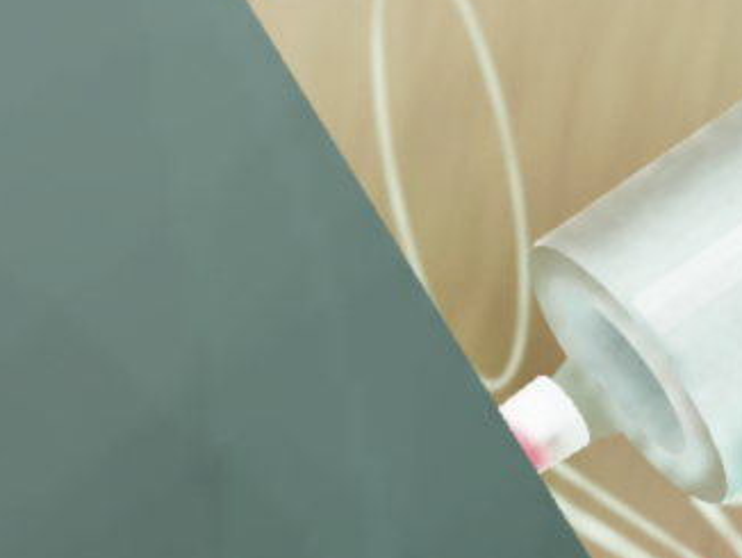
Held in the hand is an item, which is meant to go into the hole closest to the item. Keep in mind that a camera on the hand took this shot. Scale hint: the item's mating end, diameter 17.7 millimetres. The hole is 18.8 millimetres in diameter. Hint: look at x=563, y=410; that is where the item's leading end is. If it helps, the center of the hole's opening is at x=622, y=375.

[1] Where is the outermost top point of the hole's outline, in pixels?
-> x=565, y=297
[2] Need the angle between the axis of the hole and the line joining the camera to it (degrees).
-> 76°
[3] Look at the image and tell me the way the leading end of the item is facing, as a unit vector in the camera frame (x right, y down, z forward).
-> [0.83, -0.55, 0.11]
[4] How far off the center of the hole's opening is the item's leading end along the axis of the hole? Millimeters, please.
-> 5.9 mm
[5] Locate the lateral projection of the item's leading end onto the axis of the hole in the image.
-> x=573, y=409
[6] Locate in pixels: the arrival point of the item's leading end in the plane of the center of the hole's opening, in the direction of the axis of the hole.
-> x=610, y=377
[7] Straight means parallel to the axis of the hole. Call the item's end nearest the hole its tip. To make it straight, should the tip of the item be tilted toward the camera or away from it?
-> The tip should be tilted 4° toward the camera.
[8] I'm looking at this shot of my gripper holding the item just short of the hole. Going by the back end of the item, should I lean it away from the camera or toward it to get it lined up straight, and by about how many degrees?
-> Away from the camera, 4°
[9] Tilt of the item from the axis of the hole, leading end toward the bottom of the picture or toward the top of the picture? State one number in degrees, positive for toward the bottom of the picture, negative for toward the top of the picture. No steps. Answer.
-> 0
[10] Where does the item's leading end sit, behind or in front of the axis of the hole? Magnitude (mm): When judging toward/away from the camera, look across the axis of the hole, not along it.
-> Behind, 4.3 mm
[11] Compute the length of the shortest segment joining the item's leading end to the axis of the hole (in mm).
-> 4.3 mm
